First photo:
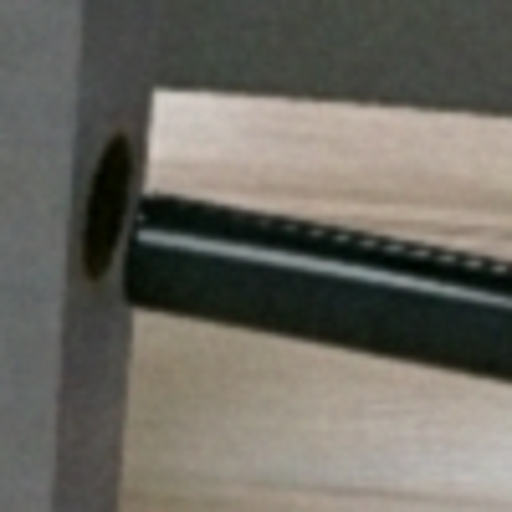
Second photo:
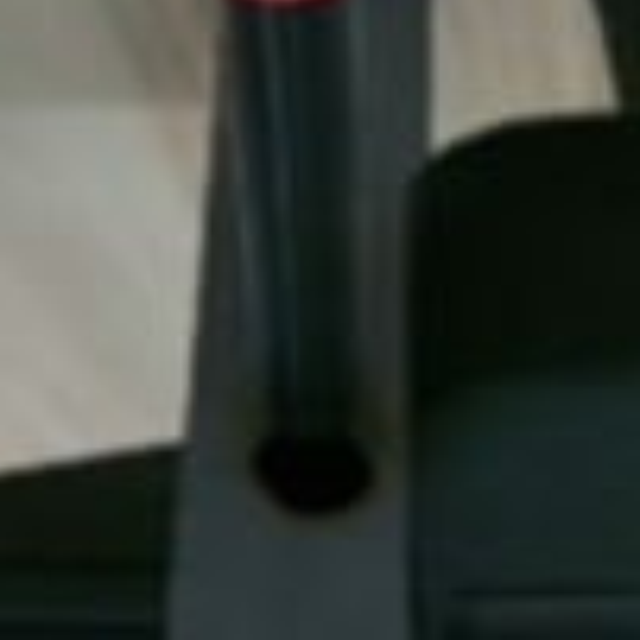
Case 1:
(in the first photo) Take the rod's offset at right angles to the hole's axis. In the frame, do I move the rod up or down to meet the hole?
up
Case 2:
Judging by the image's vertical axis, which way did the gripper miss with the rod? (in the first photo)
Down
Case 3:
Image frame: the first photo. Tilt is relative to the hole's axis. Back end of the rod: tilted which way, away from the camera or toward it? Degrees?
Away from the camera, 5.2°
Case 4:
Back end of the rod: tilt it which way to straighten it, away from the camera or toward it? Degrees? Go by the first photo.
Toward the camera, 5.2°
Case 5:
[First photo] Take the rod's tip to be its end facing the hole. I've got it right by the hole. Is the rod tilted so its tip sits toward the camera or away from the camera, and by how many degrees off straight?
Tip toward the camera, 5.2°
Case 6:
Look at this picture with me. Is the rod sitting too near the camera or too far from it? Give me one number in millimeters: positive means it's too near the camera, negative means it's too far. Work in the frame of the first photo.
-2.0 mm
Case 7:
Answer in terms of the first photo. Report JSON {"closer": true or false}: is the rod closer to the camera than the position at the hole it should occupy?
{"closer": false}
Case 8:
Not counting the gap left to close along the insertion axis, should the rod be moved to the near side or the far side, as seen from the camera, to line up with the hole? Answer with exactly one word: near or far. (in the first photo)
near
